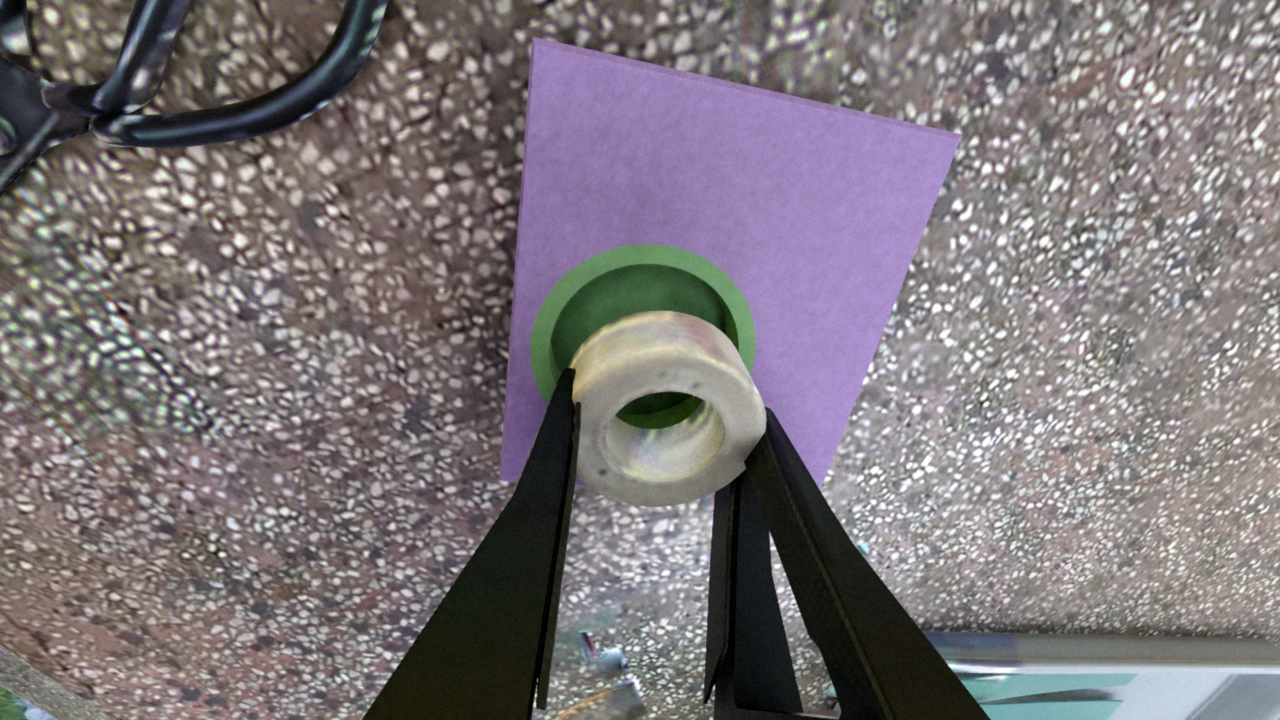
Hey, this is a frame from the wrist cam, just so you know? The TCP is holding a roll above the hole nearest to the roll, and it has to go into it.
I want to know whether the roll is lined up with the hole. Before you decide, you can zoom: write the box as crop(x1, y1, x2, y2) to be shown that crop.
crop(520, 210, 850, 540)
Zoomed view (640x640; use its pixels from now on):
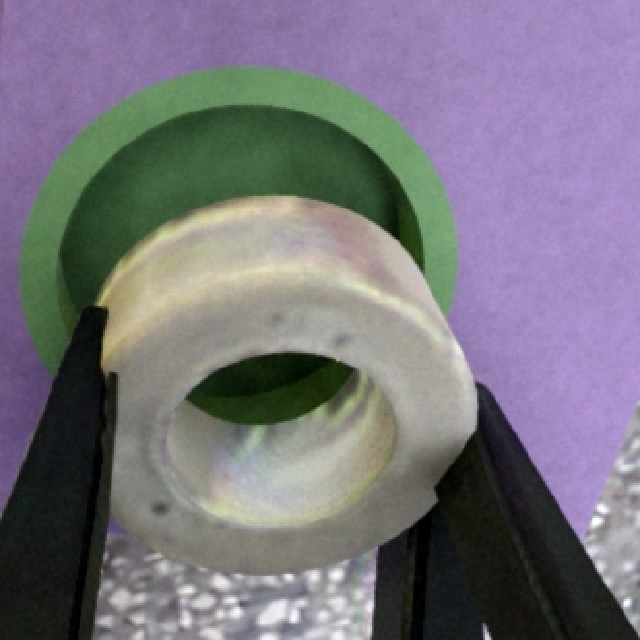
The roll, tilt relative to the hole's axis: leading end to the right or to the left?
right
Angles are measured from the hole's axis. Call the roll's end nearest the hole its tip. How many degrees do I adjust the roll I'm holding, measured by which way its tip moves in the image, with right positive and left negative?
-4°
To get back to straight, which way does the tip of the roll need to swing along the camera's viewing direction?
Away from the camera
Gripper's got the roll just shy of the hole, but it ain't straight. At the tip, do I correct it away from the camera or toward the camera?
Away
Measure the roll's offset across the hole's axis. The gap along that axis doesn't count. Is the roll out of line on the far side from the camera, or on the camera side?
On the far side from the camera, 7.2 mm.
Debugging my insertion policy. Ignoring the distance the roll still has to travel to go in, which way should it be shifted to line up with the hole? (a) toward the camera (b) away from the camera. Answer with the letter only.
a
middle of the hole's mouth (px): (244, 284)
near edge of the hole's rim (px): (186, 111)
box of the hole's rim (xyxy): [56, 105, 423, 439]
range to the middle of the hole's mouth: 11.3 cm
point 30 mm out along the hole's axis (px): (289, 418)
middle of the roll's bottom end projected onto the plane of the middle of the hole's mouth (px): (258, 335)
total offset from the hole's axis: 7.2 mm
